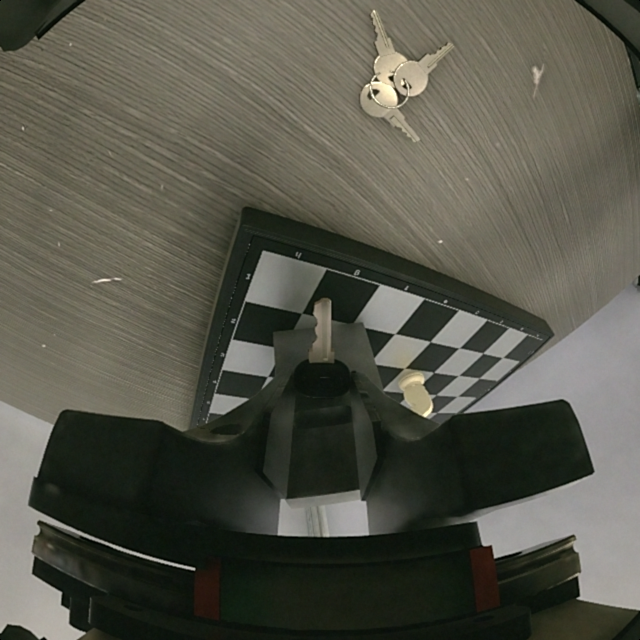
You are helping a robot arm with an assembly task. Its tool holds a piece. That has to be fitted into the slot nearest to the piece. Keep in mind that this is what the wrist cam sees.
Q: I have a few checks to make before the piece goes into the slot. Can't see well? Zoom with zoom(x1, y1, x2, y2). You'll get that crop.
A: zoom(220, 270, 420, 470)
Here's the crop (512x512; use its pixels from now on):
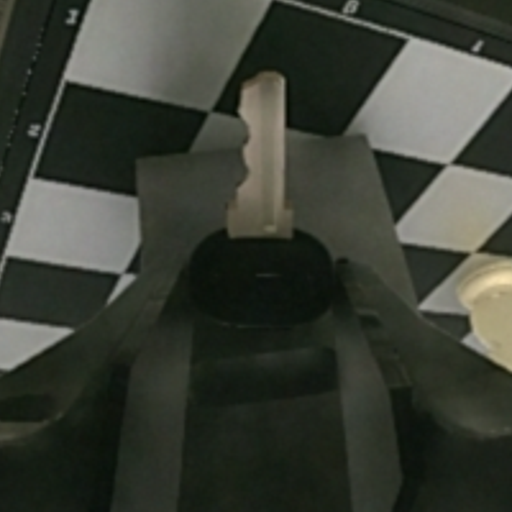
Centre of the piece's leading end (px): [262, 320]
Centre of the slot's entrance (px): [264, 377]
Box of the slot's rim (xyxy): [183, 343, 347, 410]
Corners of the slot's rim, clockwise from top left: [183, 362], [337, 343], [347, 389], [188, 410]
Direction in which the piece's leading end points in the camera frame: [0.02, 0.71, 0.71]
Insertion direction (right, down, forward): [0.02, 0.69, 0.73]
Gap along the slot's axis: 9 mm
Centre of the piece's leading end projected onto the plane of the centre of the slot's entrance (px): [262, 342]
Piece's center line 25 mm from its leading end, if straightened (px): [260, 249]

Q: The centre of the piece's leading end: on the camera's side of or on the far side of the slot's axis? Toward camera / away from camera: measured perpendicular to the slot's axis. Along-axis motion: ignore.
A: Far side

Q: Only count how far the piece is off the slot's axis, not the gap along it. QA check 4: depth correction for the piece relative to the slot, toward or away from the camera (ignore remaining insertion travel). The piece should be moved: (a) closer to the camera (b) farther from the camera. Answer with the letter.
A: a

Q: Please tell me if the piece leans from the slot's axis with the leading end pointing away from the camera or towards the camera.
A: Towards

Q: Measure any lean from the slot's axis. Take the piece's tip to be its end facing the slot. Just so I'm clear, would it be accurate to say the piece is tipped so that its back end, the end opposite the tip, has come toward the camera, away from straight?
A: No

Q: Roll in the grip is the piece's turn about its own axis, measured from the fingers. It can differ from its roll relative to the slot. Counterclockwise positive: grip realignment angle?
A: +2°

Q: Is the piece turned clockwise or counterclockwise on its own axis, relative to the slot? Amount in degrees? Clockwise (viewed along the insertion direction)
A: 10° clockwise

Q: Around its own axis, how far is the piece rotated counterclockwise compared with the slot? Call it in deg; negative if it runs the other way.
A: -10
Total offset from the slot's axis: 8 mm
